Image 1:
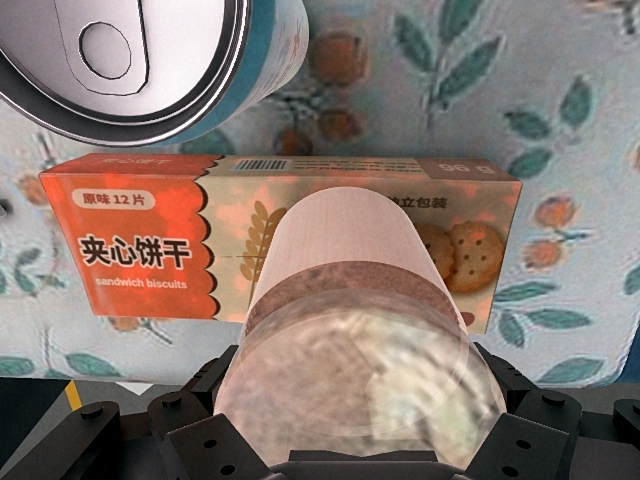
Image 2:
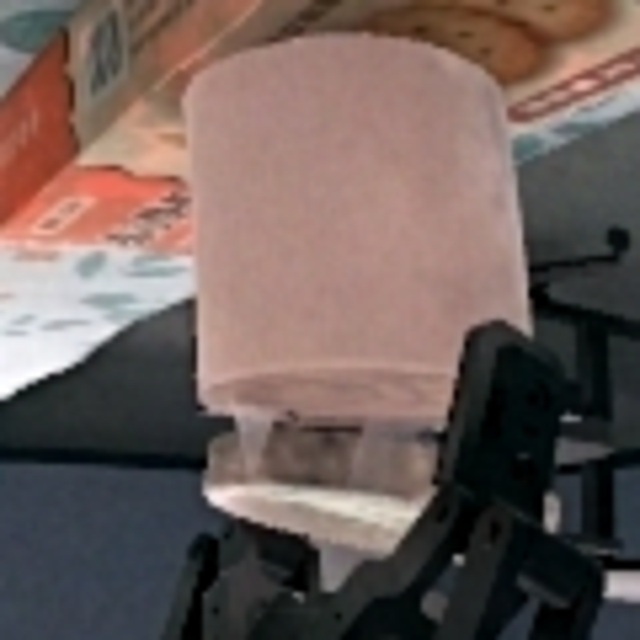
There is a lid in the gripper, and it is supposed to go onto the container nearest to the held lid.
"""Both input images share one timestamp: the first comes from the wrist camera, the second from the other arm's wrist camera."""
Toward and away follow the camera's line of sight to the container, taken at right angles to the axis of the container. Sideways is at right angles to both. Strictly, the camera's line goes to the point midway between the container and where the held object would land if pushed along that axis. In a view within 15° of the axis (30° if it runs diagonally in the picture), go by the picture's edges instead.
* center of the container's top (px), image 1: (352, 355)
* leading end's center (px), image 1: (355, 409)
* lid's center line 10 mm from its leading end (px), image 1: (357, 435)
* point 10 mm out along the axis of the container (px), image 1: (353, 377)
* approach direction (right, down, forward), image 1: [0.02, -0.44, 0.90]
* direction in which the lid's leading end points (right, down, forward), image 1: [0.04, -0.30, 0.95]
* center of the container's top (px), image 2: (366, 392)
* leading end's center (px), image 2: (384, 476)
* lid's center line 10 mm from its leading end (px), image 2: (379, 519)
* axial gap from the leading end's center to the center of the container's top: 18.8 mm
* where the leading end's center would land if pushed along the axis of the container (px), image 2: (382, 394)
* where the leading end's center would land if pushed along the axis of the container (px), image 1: (352, 364)
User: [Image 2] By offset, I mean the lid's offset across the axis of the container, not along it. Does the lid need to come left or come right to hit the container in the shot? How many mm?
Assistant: Left, 3.5 mm
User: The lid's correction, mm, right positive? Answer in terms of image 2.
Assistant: -3.5 mm
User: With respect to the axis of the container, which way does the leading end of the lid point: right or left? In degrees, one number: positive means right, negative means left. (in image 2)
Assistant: 8
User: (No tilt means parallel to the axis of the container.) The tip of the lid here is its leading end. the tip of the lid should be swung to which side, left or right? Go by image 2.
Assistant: left
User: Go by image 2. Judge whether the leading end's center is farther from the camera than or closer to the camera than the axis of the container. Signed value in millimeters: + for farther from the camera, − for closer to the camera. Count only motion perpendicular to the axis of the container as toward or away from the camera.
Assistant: 2.2
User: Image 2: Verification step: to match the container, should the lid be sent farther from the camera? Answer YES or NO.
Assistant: NO
